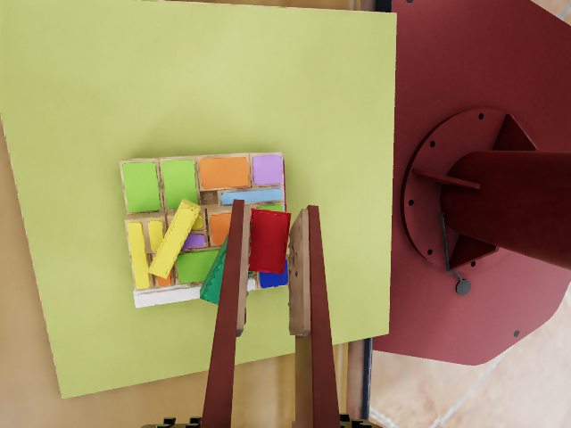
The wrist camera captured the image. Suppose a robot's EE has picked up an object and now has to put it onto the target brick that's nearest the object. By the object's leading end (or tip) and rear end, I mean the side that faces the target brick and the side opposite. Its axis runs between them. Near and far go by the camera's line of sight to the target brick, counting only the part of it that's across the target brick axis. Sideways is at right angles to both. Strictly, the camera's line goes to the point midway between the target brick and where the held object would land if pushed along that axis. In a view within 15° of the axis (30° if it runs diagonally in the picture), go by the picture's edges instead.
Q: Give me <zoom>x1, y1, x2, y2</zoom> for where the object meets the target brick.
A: <zoom>140, 110, 360, 330</zoom>
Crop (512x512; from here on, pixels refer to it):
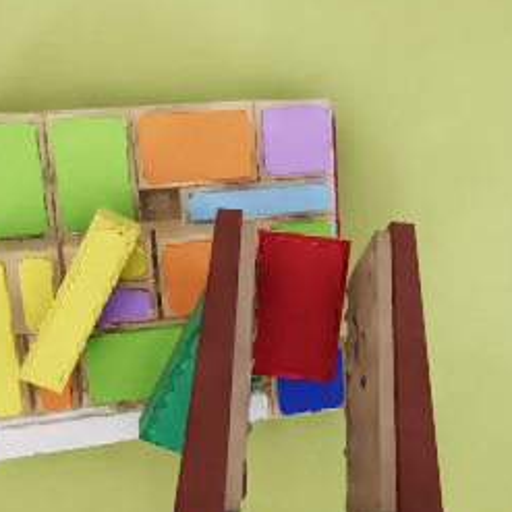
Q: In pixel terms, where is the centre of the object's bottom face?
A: (290, 299)
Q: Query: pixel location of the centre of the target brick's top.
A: (217, 382)
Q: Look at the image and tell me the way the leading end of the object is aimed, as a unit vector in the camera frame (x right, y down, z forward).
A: [-0.14, -0.06, 0.99]
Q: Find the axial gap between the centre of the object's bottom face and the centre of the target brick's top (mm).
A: 4.7 mm
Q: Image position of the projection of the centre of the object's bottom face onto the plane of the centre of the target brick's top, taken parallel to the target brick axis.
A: (285, 292)
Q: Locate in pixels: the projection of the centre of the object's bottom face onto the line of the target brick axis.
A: (219, 391)
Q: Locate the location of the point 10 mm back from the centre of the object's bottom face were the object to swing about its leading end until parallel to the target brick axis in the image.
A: (302, 315)
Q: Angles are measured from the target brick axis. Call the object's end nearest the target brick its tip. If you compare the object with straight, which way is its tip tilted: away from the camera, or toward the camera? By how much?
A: Away from the camera, 10 degrees
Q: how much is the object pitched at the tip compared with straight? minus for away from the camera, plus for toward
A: -10°
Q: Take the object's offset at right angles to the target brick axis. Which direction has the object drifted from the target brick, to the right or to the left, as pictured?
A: It has drifted to the right.
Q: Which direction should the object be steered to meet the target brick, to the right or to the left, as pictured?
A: It should be steered to the left.
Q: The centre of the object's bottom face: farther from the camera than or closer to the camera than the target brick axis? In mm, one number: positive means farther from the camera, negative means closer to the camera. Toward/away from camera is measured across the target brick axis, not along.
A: -10.1
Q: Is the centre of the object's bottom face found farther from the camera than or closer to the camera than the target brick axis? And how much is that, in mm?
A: closer, 10.1 mm
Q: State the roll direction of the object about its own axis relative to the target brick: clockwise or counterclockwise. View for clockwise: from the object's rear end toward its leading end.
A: counterclockwise
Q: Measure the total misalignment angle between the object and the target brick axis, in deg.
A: 10°
